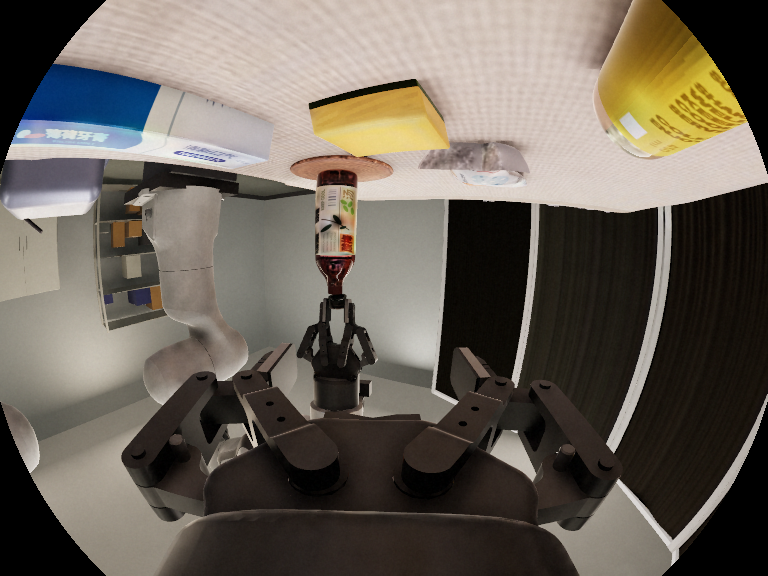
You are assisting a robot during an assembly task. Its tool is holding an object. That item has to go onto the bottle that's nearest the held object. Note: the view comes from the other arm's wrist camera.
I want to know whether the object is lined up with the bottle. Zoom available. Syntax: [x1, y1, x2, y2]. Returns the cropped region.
[280, 240, 380, 340]
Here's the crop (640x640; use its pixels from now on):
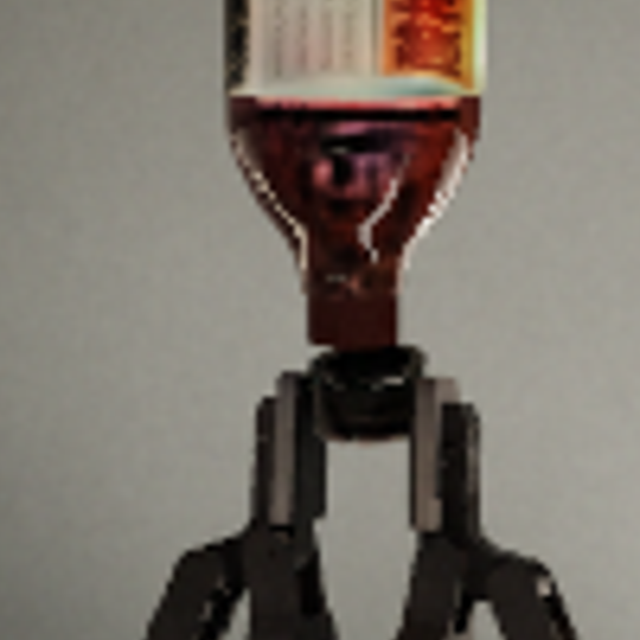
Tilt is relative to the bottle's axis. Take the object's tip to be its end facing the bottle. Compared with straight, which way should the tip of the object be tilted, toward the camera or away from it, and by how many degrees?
Away from the camera, 7°
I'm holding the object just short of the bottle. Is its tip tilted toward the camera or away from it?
Toward the camera.
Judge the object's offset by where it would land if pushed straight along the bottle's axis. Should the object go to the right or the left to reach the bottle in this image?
The left
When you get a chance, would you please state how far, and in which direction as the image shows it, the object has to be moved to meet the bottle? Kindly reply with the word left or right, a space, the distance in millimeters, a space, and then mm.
left 3.6 mm
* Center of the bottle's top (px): (352, 340)
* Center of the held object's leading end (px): (367, 361)
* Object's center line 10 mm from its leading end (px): (370, 398)
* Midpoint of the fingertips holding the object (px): (368, 403)
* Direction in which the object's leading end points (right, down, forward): [-0.04, -0.95, -0.30]
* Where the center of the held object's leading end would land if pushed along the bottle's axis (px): (367, 334)
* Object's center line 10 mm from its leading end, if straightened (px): (367, 400)
